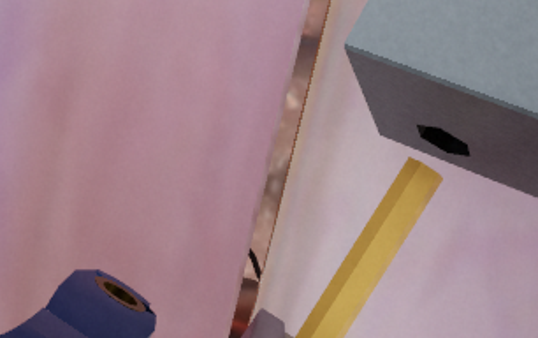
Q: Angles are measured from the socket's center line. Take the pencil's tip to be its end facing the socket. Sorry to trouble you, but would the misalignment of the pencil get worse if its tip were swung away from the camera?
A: No
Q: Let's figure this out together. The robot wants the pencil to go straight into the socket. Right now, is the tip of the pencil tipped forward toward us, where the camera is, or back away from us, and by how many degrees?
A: Forward toward us, 11 degrees.
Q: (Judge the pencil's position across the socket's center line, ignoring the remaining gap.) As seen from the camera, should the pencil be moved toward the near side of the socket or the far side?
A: far
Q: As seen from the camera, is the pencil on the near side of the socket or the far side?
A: near
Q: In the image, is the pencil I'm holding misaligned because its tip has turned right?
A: Yes
